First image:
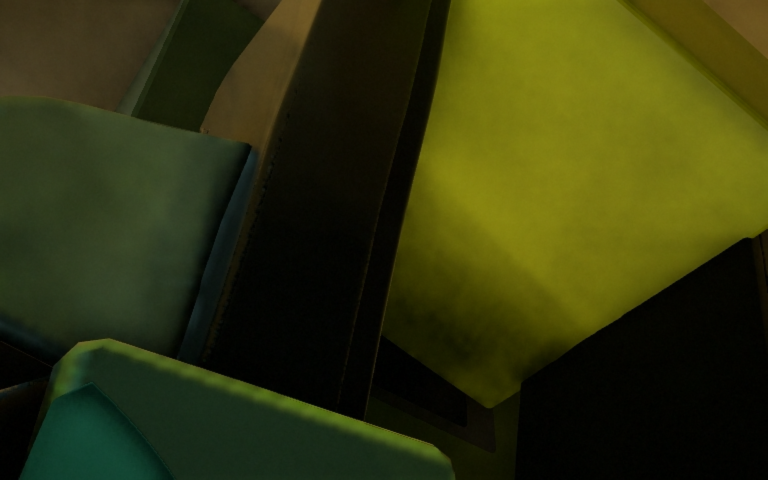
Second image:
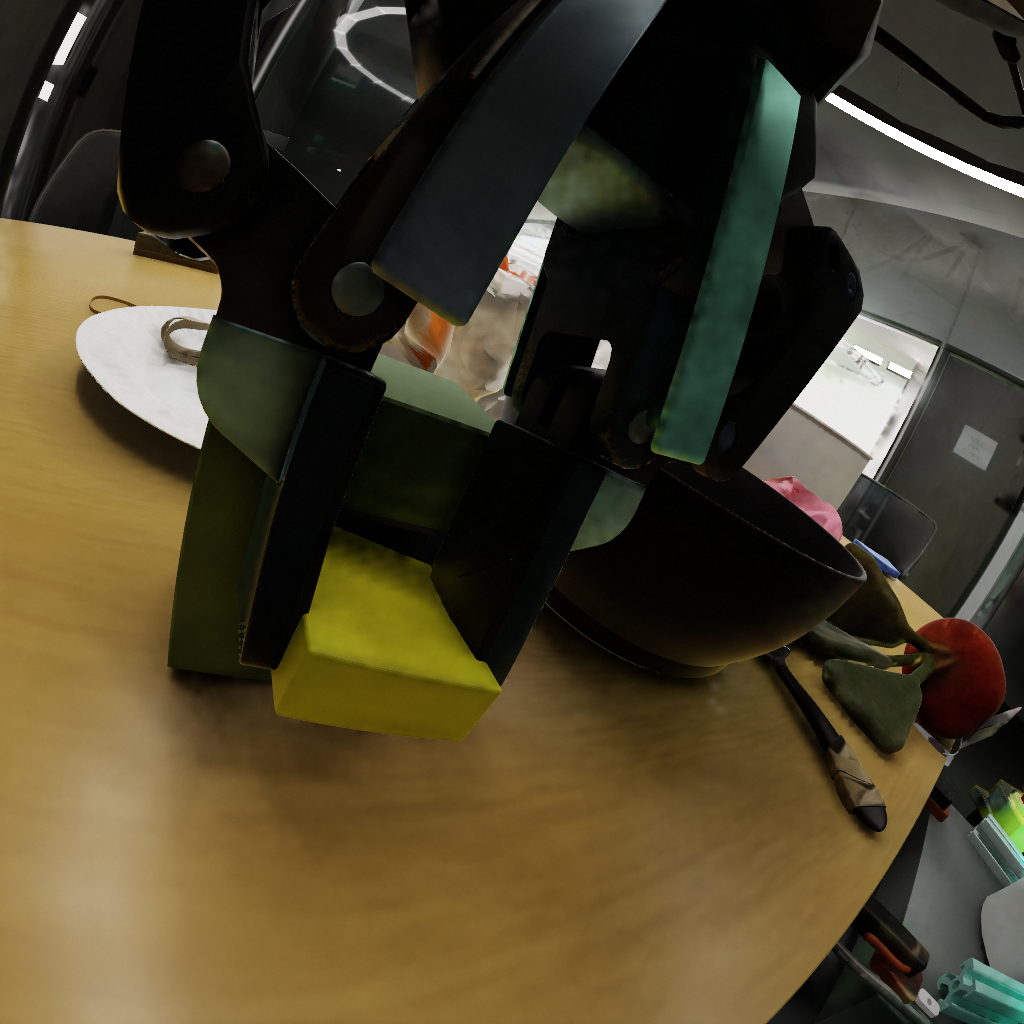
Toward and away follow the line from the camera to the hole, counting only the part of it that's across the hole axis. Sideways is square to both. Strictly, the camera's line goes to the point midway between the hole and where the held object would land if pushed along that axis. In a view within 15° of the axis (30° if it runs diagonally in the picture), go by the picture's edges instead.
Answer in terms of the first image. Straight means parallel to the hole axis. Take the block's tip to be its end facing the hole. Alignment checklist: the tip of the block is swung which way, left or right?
left

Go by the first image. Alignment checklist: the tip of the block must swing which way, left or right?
right

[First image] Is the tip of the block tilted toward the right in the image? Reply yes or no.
no

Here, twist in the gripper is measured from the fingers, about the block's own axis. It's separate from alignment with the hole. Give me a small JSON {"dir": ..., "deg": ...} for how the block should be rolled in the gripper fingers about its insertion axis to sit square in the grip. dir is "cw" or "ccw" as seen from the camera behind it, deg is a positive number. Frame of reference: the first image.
{"dir": "ccw", "deg": 9}

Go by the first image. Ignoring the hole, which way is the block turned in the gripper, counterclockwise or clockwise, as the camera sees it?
It's turned clockwise in the gripper.

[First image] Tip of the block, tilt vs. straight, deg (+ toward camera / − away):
-3°

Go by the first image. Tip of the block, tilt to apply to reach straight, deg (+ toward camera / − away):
3°

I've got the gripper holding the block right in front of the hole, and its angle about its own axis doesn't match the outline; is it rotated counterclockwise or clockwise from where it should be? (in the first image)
It's rotated 10° clockwise from where it should be.
